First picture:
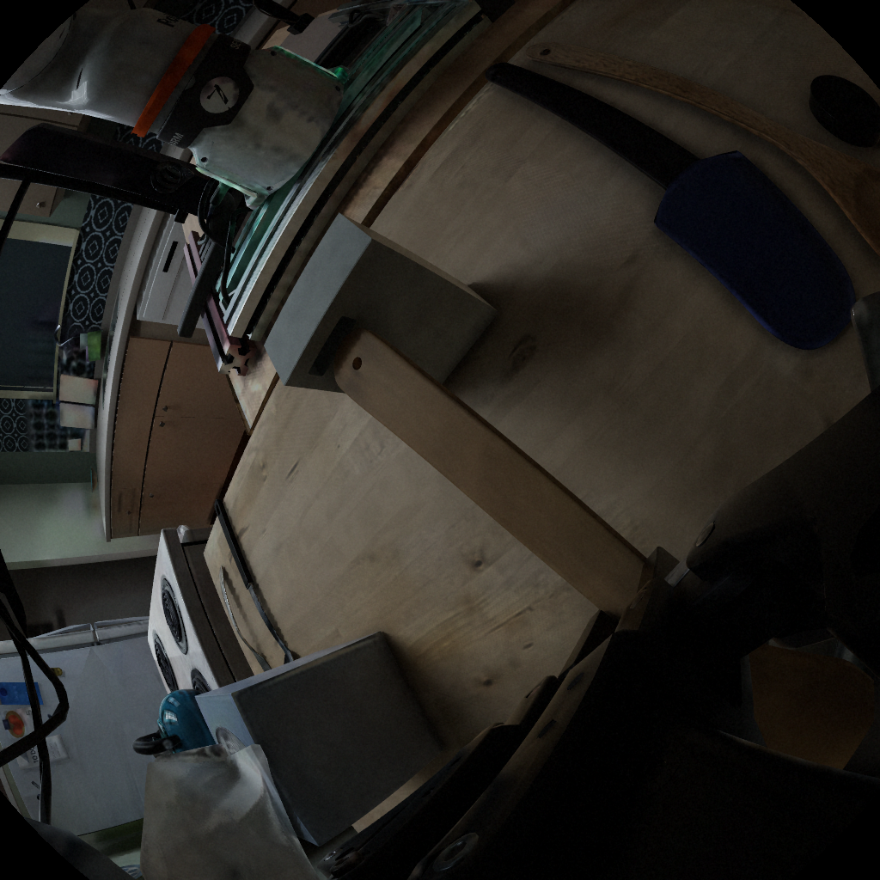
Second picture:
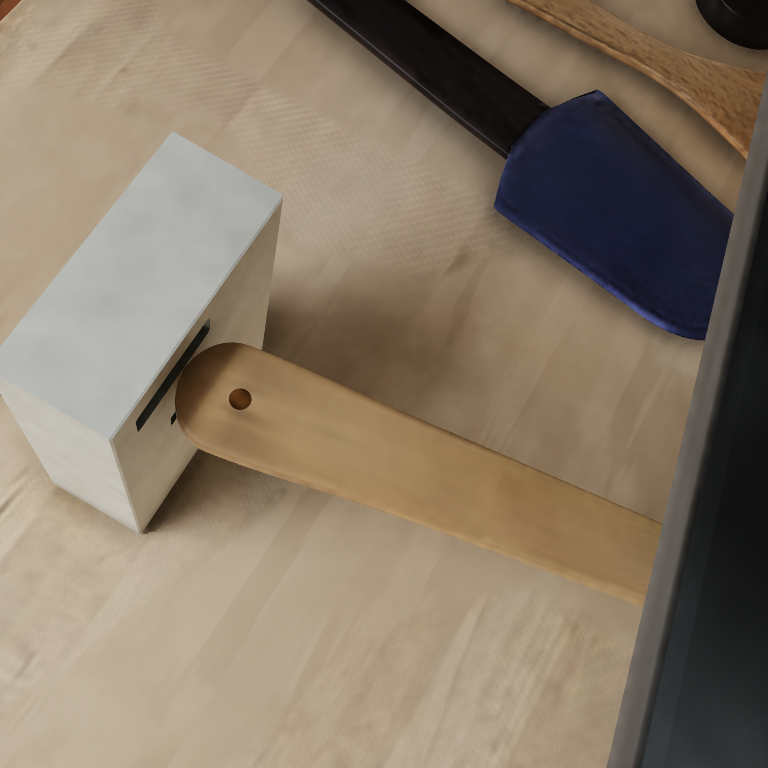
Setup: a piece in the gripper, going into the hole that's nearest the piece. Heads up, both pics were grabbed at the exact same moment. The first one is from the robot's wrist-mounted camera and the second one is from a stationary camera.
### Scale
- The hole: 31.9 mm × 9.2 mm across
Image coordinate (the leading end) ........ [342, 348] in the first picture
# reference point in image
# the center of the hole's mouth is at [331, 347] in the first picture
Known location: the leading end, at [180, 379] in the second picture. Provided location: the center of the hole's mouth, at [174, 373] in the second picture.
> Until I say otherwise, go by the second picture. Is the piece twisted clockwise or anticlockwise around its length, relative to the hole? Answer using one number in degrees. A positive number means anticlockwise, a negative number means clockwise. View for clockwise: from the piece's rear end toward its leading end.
1

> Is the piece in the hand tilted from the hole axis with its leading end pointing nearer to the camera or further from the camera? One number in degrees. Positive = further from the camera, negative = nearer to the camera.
-5

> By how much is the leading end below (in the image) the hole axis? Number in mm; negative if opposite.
0.4

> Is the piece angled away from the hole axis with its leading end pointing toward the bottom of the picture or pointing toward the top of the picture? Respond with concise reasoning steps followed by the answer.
Leading end at [180, 379]
50 mm back along its center line: [367, 453]
If it were straight, that would be at [355, 481]
The difference has a component of 30.4 px toward the top of the picture
At about 4.04 px/mm, that's 30.4 / 4.04 = 7.5 mm
Its rear end leans asin(7.5 / 50) = 9° that way, so its leading end points toward the bottom of the picture
Answer: down

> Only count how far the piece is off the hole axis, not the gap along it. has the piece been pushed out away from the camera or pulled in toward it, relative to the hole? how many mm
pushed out away from the camera, 5.4 mm

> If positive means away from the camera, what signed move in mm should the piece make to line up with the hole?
-5.4 mm
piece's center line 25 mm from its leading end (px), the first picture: [374, 375]
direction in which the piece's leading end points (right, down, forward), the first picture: [-0.68, -0.58, 0.45]
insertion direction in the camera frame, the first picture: [-0.57, -0.71, 0.42]
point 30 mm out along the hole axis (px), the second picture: [281, 436]
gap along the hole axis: 0.8 mm
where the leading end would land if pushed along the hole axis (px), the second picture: [177, 377]
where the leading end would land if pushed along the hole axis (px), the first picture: [341, 347]

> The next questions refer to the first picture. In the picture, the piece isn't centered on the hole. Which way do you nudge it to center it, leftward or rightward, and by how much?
Leftward, 3.7 mm

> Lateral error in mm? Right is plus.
3.7 mm
